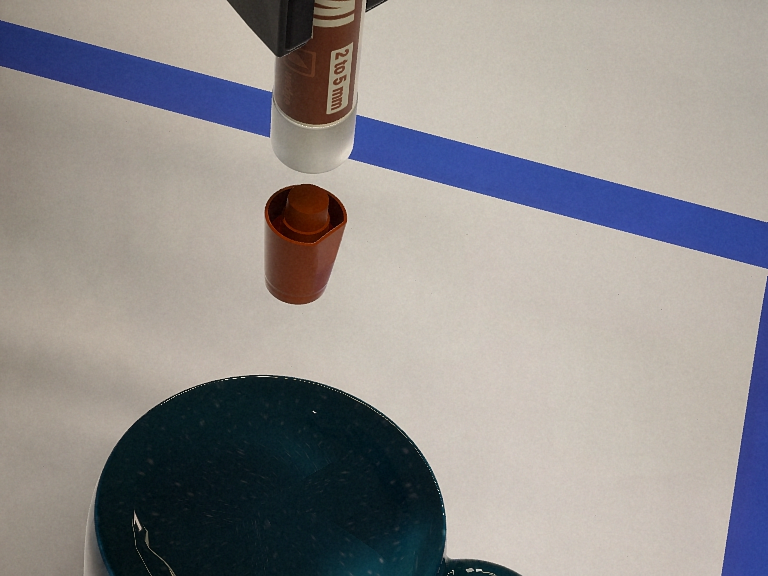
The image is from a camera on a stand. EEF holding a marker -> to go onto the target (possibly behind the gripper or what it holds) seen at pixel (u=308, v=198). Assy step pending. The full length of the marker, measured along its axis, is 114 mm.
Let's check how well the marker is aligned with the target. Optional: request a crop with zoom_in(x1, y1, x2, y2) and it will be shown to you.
zoom_in(160, 0, 480, 320)
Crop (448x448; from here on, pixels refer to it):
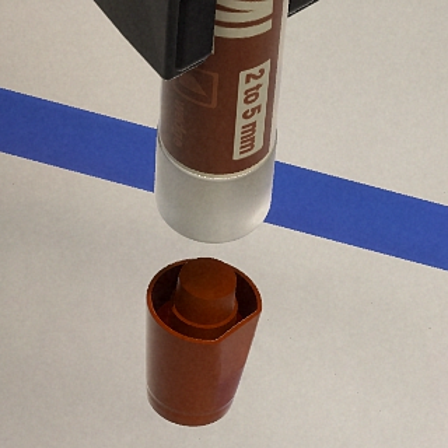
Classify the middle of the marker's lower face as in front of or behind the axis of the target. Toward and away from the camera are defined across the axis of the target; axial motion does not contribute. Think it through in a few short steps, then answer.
Leading end at (212, 196), target at (207, 277)
Gap along the axis ≈ 20.1 mm
Pushed straight on, it lands at (198, 286)
Its miss has a component of 10.3 px toward the viewer
Scale that way ≈ 4.56 px/mm
Offset = 10.3 / 4.56 = 2.3 mm
=> in front
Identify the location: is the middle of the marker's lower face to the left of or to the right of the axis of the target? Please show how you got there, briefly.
Leading end at (212, 196), target at (207, 277)
Gap along the axis ≈ 20.1 mm
Pushed straight on, it lands at (198, 286)
Its miss has a component of 7.9 px to the left
Scale that way ≈ 6.32 px/mm
Offset = 7.9 / 6.32 = 1.2 mm
=> left
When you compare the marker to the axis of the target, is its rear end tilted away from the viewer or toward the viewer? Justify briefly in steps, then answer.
If it were straight, the marker would be seen about 46° from end-on
It's seen about 36° from end-on
Its rear end leans 46 - 36 = 10° toward the viewer, so its leading end points away from the viewer
=> toward
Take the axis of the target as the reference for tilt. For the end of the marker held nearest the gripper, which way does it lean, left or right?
left
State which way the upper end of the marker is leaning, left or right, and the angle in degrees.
Left, 3 degrees
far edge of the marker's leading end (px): (219, 150)
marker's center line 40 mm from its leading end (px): (224, 29)
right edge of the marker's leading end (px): (270, 204)
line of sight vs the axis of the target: 44°
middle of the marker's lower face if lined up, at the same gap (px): (222, 188)
